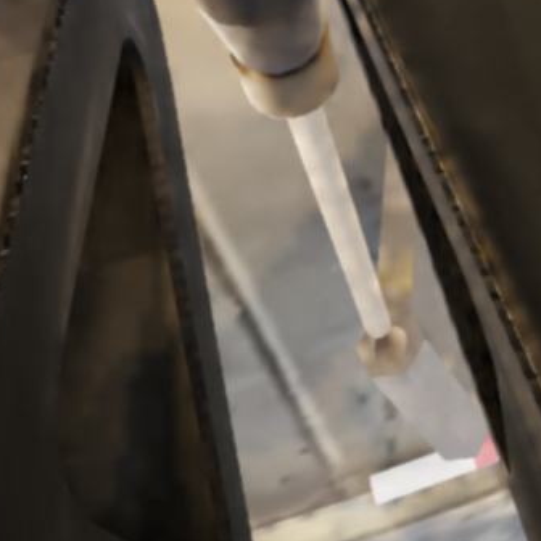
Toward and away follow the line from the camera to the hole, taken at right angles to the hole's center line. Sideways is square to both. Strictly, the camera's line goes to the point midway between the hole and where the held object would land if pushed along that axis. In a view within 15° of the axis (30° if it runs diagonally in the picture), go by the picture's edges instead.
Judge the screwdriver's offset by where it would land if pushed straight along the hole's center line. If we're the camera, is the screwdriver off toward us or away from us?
toward us
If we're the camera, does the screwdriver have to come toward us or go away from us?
away from us
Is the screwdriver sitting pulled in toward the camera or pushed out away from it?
Pulled in toward the camera, 2.7 mm.
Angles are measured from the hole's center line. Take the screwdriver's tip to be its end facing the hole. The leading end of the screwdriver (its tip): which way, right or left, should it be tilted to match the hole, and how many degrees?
Right, 6.9°
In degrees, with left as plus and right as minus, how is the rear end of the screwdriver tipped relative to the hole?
-6.9°
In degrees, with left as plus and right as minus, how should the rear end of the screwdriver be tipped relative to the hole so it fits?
+6.9°
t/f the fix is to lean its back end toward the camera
false
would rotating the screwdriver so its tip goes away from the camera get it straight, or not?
no
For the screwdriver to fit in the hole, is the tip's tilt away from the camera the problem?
Yes
